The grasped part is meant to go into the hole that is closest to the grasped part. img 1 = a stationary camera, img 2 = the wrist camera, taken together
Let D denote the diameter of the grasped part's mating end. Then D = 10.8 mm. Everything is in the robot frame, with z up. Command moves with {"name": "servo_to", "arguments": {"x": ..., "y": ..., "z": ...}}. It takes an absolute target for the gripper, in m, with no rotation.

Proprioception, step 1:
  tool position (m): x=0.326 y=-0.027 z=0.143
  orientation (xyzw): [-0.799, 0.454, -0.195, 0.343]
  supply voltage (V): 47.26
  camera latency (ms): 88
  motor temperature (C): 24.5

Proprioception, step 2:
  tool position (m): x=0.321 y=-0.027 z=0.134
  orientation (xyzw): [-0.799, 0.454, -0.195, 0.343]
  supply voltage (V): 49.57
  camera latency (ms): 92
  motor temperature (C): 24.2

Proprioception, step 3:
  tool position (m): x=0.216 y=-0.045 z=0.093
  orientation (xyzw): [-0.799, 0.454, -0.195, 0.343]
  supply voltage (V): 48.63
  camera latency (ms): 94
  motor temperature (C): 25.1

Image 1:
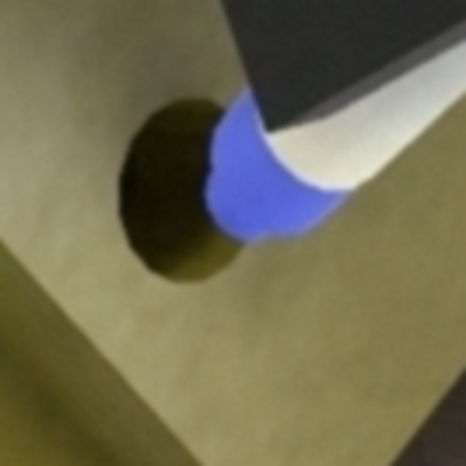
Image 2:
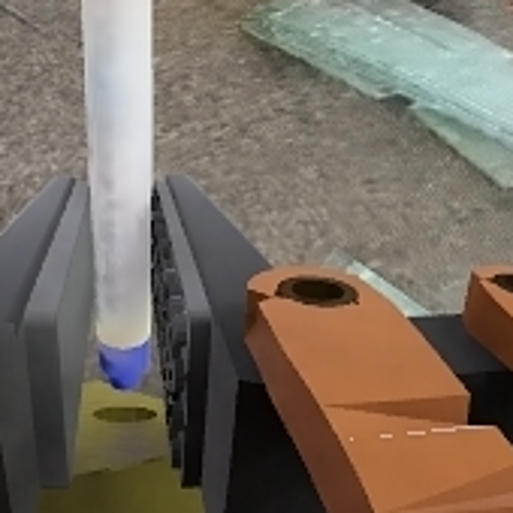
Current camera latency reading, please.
94 ms
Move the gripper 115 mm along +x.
{"name": "servo_to", "arguments": {"x": 0.331, "y": -0.045, "z": 0.093}}
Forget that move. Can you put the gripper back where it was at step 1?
{"name": "servo_to", "arguments": {"x": 0.326, "y": -0.027, "z": 0.143}}
